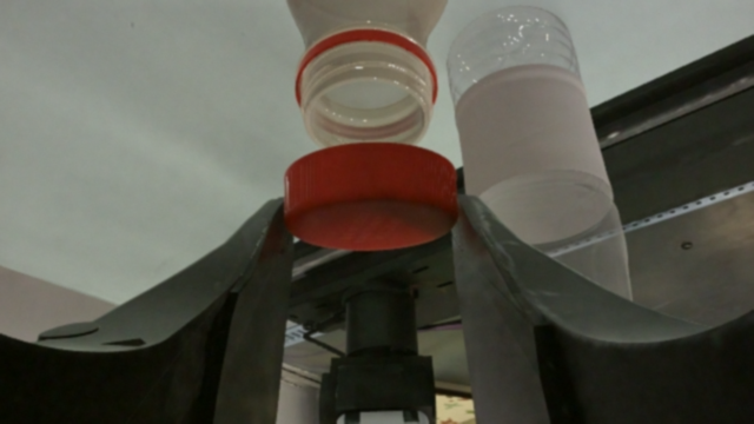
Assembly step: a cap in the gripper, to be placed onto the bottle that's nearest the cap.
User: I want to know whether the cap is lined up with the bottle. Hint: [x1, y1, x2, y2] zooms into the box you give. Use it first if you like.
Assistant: [200, 0, 520, 320]
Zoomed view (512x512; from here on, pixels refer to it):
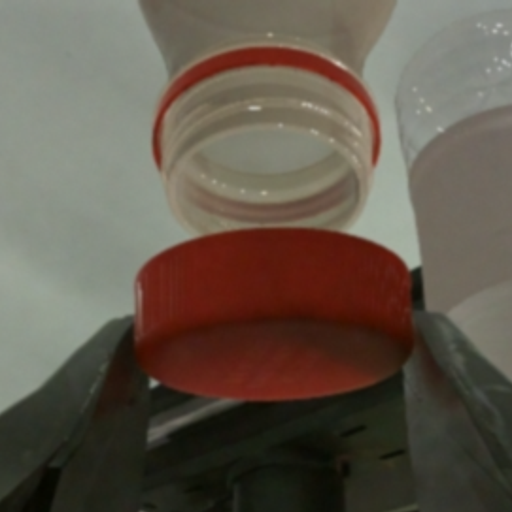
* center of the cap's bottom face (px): (272, 287)
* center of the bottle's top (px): (267, 197)
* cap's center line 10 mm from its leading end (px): (274, 351)
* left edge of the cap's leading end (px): (135, 291)
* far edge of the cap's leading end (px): (272, 334)
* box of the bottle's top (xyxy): [166, 124, 368, 258]
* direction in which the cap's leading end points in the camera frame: [-0.03, -0.94, 0.34]
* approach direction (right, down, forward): [-0.02, -0.84, 0.55]
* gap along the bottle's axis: 26.4 mm
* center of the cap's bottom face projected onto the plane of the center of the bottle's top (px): (270, 155)
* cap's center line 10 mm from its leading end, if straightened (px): (273, 344)
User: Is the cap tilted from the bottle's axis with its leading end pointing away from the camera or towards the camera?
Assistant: towards
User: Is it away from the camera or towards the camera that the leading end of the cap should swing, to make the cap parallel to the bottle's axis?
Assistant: away
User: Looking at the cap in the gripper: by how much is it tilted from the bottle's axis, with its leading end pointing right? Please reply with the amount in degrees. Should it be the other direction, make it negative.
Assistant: -1
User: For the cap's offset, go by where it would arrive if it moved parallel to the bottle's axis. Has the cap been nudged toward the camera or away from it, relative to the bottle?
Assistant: Toward it
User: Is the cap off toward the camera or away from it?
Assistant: toward
